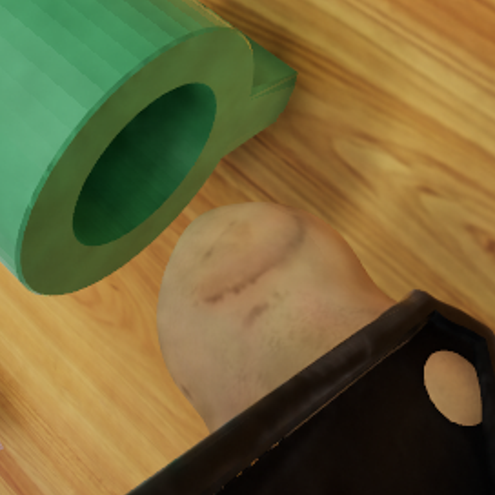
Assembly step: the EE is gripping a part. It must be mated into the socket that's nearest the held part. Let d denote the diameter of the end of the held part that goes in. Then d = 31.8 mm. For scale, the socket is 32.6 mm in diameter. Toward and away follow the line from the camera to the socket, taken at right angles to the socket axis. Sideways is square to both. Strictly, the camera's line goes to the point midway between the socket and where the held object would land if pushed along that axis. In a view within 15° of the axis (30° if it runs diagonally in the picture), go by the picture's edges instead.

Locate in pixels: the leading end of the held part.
(200, 222)
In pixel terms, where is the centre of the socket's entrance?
(148, 165)
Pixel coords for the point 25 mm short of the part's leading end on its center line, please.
(291, 351)
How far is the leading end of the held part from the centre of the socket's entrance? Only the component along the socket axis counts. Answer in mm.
13.0 mm
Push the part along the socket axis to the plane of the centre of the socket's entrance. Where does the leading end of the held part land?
(144, 172)
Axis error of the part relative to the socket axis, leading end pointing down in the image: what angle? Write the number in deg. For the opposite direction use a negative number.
-12
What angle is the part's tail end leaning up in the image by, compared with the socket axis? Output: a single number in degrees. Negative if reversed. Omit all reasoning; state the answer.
-12
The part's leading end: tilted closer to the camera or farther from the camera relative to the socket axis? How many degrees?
Farther, 10°
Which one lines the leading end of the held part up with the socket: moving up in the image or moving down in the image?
Up
